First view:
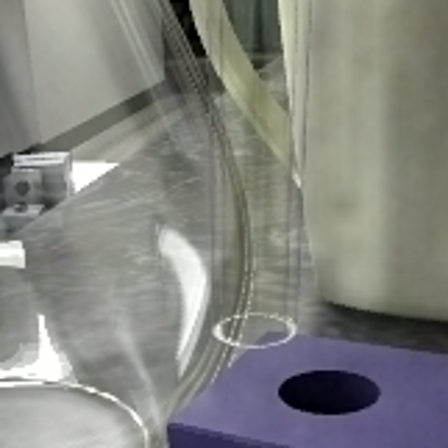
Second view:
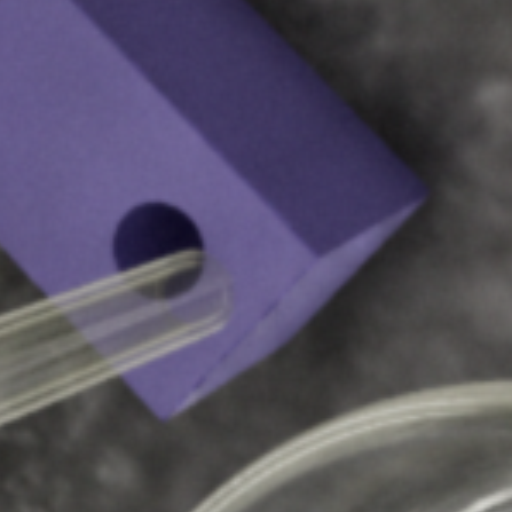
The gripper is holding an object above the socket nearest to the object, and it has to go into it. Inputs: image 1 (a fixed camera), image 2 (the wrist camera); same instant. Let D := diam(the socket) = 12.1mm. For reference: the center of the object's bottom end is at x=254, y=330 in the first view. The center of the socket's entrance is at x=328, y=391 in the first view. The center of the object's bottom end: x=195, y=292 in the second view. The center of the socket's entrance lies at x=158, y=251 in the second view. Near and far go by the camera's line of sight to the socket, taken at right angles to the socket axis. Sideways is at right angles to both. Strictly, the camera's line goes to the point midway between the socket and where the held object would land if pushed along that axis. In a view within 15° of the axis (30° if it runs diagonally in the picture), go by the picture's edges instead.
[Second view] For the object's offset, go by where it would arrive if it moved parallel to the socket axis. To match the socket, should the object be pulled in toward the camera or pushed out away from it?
Pushed out
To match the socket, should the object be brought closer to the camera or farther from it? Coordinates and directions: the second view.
Farther
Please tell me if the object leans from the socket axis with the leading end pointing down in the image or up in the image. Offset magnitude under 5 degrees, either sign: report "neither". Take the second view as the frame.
neither
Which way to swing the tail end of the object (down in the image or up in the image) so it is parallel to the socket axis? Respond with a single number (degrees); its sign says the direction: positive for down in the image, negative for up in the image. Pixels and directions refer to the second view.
+3
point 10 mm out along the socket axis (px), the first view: x=329, y=316
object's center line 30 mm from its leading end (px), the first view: x=257, y=72
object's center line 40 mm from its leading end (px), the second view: x=42, y=352
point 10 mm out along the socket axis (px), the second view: x=124, y=268
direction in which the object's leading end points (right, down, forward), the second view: [0.40, -0.03, 0.92]
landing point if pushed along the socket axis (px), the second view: x=223, y=277
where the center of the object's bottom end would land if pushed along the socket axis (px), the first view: x=255, y=394
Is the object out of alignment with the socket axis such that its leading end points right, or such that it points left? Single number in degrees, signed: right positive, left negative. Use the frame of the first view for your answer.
-2
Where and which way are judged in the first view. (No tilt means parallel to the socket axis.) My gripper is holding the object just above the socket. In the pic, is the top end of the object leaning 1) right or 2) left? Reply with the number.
1
